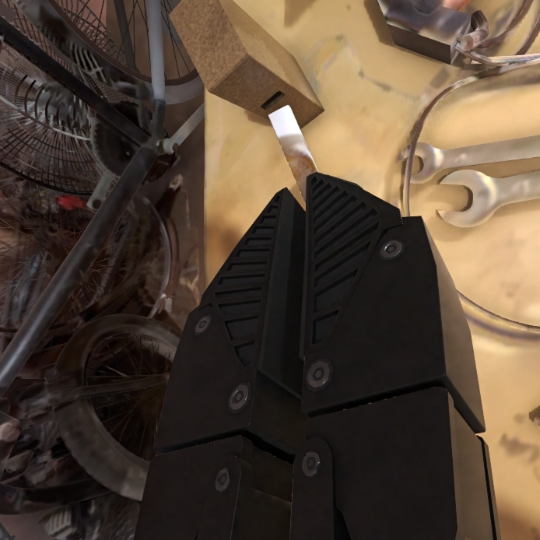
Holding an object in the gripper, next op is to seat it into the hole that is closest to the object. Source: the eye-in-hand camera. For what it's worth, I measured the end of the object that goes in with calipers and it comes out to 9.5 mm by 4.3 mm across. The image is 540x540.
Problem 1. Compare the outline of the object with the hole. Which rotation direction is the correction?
Counterclockwise
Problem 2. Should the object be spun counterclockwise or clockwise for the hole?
Counterclockwise
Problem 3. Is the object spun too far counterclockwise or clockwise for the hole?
Clockwise
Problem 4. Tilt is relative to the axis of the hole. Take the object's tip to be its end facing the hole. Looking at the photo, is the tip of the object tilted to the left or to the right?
To the right.
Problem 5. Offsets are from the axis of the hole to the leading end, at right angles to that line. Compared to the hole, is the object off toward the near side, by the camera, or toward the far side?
Toward the near side, 2.4 mm.
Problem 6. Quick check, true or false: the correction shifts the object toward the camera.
False
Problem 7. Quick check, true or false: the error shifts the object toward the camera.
True
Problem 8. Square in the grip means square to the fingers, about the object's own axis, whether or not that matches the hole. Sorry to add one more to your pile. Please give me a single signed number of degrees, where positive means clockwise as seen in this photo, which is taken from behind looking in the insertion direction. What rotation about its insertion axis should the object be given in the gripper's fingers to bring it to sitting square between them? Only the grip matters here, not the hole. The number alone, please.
-8.8
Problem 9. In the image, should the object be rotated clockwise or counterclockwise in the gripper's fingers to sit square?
counterclockwise
